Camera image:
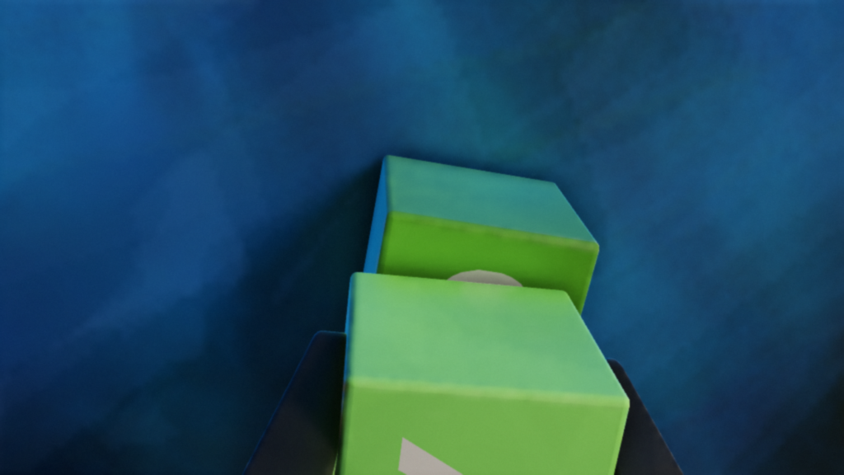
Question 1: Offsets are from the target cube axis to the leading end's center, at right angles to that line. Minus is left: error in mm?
-5 mm

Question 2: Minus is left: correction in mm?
5 mm

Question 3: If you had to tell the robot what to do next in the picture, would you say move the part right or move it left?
I'd say move it right.

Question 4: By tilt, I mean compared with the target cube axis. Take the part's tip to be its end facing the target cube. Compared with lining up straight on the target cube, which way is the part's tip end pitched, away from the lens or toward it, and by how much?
Away from the lens, 2°

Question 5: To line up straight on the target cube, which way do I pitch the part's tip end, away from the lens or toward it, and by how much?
Toward the lens, 2°

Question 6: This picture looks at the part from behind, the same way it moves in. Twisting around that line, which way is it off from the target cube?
Counterclockwise.

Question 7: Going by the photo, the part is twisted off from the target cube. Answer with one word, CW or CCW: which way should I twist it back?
CW

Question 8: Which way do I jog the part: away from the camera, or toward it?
toward

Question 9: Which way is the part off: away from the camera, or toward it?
away

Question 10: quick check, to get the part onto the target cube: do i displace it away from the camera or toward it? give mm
toward the camera, 6 mm
